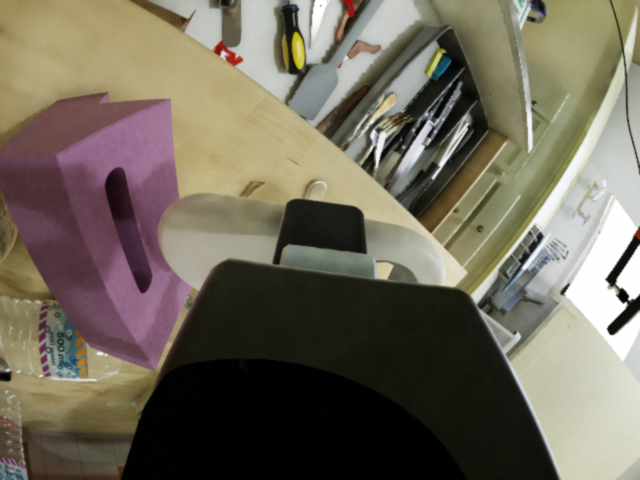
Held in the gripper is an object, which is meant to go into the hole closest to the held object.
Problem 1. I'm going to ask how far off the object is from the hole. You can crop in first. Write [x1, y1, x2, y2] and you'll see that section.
[90, 130, 290, 330]
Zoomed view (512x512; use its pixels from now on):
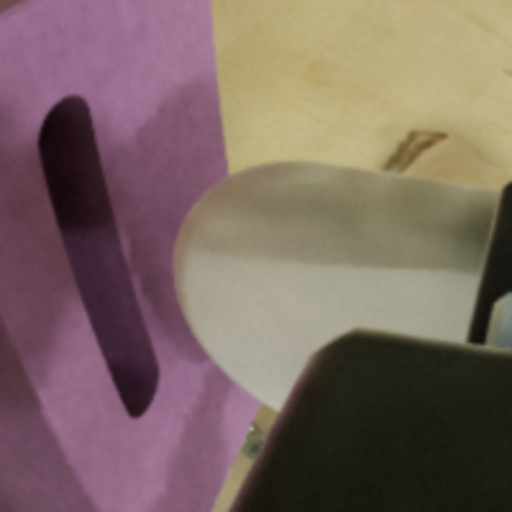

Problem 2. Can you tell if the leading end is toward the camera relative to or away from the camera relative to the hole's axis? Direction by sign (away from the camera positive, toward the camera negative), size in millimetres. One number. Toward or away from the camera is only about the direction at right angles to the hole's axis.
10

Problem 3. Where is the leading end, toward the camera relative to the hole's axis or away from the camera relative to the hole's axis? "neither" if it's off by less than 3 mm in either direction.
away

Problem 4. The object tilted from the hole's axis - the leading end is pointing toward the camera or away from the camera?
away

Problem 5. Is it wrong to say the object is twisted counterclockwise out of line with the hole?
No

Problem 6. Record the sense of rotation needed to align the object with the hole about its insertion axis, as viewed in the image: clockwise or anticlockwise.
clockwise

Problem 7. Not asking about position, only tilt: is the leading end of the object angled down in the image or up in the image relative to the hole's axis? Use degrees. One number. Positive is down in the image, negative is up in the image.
-2.8

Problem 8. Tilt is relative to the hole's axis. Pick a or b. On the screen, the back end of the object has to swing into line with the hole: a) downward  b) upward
b
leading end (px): x=183, y=288
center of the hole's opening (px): x=103, y=276
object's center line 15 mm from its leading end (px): x=270, y=308
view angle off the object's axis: 58.8°
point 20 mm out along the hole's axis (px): x=222, y=296
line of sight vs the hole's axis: 54.3°

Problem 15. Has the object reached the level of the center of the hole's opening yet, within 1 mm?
no
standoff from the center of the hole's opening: 8 mm
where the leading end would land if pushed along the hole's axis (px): x=138, y=280
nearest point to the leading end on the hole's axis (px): x=150, y=284
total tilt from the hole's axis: 3.4°
